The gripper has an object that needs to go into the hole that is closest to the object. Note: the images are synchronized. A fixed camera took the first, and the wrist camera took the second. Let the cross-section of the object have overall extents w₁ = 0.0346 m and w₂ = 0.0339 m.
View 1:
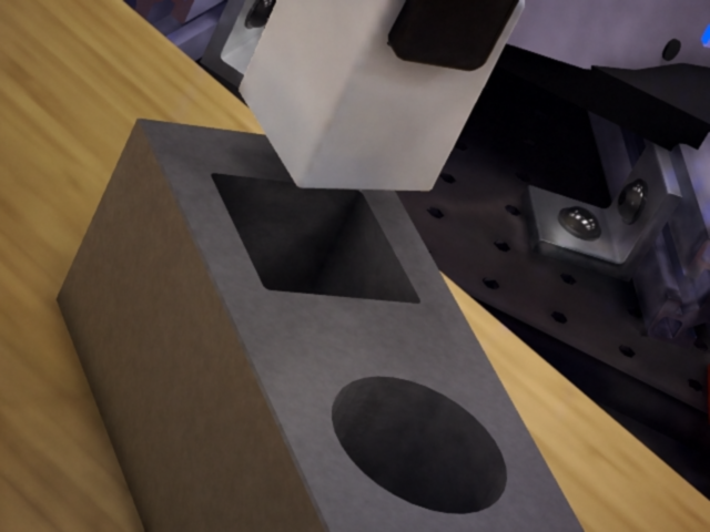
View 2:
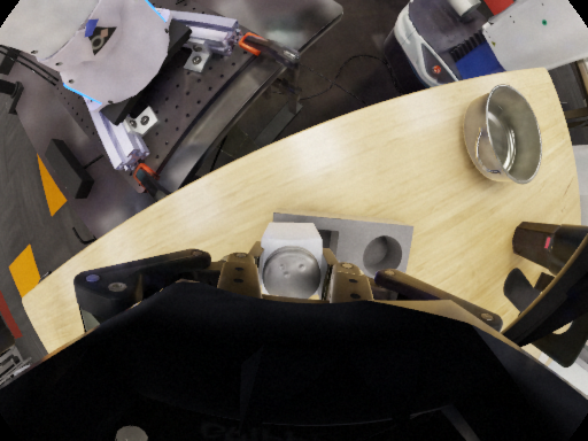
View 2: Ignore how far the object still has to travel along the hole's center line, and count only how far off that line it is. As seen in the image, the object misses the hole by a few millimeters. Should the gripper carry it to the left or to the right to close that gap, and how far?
To the right, 19.0 mm

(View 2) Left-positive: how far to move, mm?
-19.0 mm

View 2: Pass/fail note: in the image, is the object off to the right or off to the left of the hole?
Off to the left

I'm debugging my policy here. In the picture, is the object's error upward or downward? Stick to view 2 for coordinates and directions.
Upward

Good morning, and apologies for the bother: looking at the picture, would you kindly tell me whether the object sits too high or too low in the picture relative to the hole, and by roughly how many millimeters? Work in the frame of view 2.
Too high, by 8.9 mm

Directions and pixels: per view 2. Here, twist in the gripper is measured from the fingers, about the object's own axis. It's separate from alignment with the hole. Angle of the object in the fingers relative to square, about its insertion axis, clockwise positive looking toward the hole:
-6°

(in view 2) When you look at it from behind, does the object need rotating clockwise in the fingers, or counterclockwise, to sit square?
clockwise

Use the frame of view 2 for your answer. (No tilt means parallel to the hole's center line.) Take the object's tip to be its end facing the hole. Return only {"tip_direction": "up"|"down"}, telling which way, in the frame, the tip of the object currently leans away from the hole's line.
{"tip_direction": "up"}

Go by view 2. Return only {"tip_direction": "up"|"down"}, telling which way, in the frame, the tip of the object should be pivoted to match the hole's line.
{"tip_direction": "down"}

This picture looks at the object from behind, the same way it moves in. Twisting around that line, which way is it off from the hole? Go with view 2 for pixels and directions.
Counterclockwise.
